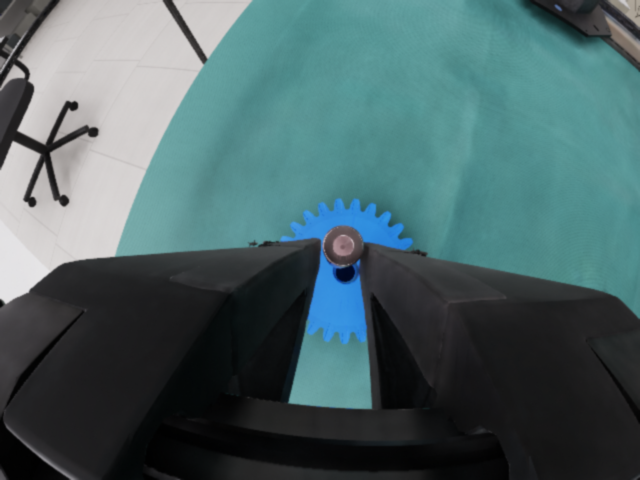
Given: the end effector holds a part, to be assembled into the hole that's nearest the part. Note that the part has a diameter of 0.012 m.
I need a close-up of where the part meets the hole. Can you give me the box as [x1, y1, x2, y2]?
[280, 210, 380, 310]
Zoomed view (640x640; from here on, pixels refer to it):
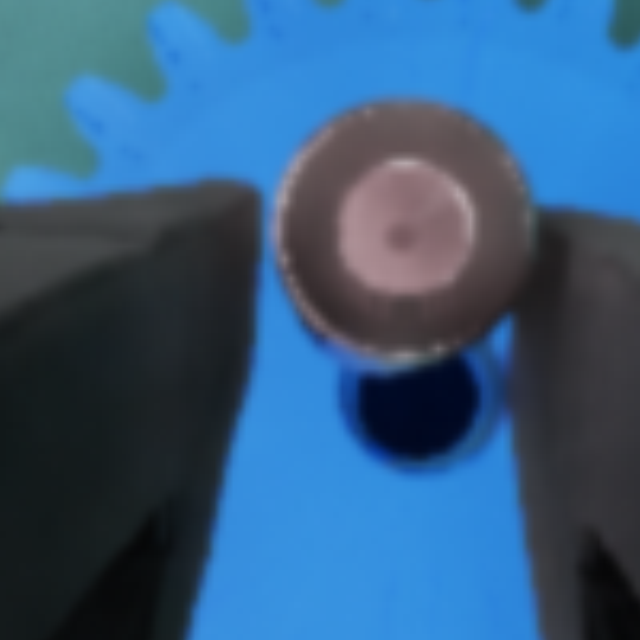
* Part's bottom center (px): (379, 289)
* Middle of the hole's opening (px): (425, 388)
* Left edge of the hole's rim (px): (344, 388)
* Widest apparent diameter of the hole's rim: 160 px
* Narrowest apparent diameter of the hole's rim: 158 px
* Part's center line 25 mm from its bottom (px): (389, 266)
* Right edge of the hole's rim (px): (505, 387)
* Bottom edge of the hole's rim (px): (425, 468)
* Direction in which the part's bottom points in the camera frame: [0.04, 0.10, 0.99]
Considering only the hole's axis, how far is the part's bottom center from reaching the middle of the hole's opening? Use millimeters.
Can't tell exactly when looking along the axis: probably 22 to 39 mm. A side view would help.
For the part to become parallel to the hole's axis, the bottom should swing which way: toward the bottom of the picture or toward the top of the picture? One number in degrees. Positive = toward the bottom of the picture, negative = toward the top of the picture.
1
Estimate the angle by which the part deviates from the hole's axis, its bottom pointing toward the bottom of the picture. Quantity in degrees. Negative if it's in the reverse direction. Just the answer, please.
-1
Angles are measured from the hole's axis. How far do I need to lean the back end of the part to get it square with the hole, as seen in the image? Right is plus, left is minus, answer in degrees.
-2°
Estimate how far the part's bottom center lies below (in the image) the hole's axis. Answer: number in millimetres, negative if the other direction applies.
-6.4
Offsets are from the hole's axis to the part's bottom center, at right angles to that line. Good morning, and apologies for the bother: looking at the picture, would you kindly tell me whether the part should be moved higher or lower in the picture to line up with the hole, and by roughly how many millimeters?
Lower, by 6.4 mm
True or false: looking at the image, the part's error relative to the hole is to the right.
False
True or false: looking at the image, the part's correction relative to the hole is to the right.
True
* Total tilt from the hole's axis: 2°
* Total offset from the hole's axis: 7.4 mm
